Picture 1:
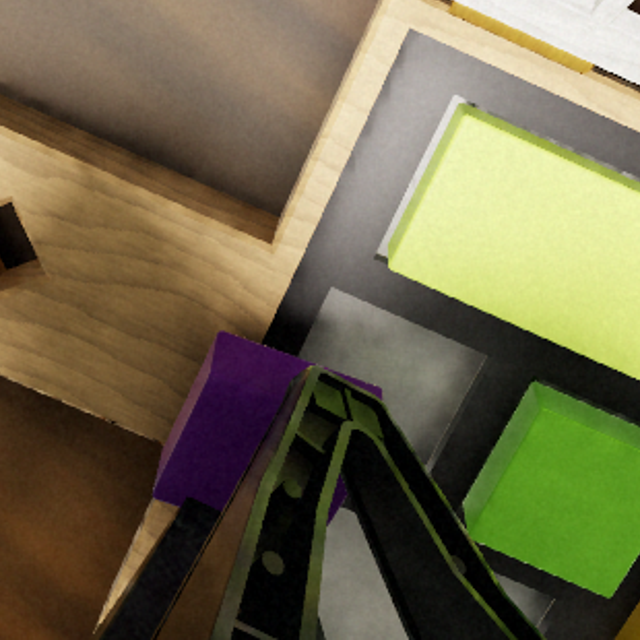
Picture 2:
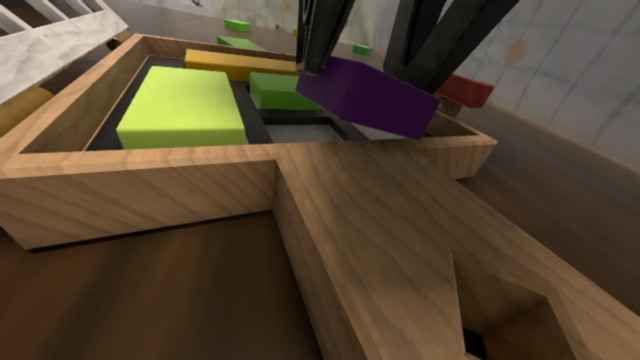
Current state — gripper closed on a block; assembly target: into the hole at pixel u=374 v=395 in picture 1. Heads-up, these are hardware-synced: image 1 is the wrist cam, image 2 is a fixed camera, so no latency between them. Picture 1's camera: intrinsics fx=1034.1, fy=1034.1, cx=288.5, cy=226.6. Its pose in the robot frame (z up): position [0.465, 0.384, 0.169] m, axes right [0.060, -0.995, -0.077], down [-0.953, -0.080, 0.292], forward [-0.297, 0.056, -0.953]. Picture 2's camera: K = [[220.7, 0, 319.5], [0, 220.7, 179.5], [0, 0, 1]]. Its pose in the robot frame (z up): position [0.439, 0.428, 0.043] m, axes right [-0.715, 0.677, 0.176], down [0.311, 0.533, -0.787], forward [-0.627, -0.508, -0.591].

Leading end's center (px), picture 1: [269, 418]
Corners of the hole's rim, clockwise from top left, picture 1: [330, 285], [494, 357], [416, 498], [260, 432]
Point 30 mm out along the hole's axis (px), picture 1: [375, 489]
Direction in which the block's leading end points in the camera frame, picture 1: [0.06, -0.52, 0.85]
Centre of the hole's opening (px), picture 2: [310, 133]
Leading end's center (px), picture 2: [354, 115]
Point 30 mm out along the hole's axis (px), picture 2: [326, 34]
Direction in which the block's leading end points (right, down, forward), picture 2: [-0.32, 0.86, 0.40]
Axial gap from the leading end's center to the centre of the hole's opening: 14 mm
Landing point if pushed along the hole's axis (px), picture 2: [342, 156]
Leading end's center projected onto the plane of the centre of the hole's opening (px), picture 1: [277, 381]
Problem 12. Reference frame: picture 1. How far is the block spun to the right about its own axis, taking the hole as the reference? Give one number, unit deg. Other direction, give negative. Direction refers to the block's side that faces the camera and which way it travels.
0
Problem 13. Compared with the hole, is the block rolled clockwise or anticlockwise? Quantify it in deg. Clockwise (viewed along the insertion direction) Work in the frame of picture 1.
0°
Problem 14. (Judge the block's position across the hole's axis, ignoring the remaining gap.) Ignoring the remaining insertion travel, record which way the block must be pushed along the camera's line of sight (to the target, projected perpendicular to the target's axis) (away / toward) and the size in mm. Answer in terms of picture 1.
Away, 1 mm
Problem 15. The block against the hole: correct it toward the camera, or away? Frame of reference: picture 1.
away
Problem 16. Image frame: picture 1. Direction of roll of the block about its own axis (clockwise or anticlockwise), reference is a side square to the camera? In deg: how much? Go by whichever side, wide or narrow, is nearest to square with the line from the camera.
Clockwise, 17°
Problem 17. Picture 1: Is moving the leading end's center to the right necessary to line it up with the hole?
Yes
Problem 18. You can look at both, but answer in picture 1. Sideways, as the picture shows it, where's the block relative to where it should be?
Too far left
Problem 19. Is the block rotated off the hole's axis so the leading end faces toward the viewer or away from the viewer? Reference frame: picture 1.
Toward
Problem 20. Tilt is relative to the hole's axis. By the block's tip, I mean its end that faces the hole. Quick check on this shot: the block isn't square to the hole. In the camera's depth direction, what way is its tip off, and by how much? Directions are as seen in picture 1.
Toward the camera, 14°
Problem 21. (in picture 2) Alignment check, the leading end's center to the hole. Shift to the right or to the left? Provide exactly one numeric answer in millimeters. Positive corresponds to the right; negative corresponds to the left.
-12
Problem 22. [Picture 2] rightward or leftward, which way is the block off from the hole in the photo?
rightward
